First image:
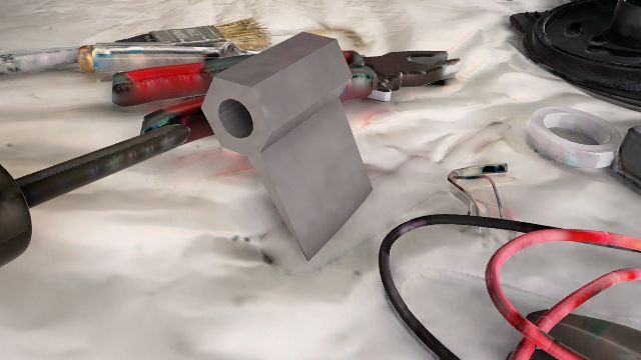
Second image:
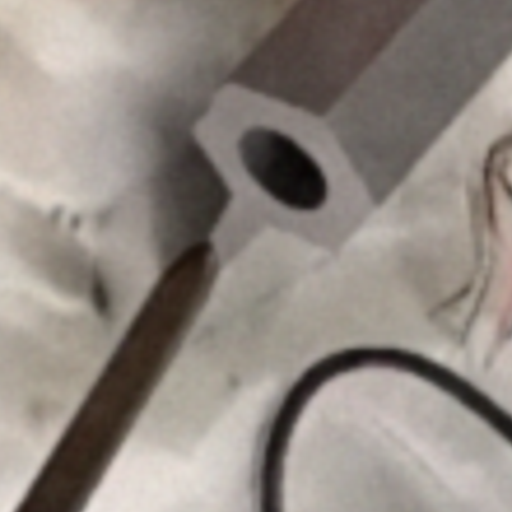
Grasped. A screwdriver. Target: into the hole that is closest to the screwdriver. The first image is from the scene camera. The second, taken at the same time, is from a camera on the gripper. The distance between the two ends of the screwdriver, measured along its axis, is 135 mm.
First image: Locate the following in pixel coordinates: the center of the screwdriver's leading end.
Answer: (188, 130)

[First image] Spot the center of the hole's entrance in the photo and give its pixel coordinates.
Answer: (235, 119)

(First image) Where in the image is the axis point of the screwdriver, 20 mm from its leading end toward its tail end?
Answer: (128, 153)

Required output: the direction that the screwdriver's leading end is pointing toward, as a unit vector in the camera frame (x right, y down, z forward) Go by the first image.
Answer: [0.47, -0.34, 0.82]

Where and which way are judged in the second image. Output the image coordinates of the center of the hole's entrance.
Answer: (282, 169)

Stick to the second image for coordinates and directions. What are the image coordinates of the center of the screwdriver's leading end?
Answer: (211, 243)

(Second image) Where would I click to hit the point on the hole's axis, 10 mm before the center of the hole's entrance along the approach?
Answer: (233, 224)

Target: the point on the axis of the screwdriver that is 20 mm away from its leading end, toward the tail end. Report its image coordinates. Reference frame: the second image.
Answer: (130, 369)

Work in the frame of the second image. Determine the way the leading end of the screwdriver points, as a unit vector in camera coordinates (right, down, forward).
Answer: [0.48, -0.72, 0.49]

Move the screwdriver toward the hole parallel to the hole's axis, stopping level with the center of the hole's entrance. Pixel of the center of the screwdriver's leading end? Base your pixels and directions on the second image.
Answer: (292, 153)

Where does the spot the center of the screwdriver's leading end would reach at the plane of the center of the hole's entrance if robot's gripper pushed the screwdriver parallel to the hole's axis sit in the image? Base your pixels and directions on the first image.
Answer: (228, 106)

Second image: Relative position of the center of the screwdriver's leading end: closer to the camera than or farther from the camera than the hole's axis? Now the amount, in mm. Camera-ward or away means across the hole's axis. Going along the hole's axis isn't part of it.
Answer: 3.8 mm closer

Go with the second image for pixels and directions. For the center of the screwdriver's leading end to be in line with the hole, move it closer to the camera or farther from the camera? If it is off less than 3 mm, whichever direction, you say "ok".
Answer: farther

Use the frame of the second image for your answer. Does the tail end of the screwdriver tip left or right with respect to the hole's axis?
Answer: right

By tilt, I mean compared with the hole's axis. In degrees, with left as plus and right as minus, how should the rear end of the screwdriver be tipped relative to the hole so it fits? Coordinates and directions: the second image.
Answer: +7°

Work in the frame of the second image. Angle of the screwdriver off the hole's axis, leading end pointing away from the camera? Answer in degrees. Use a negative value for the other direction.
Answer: 8

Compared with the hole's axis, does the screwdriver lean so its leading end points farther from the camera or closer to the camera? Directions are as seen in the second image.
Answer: farther
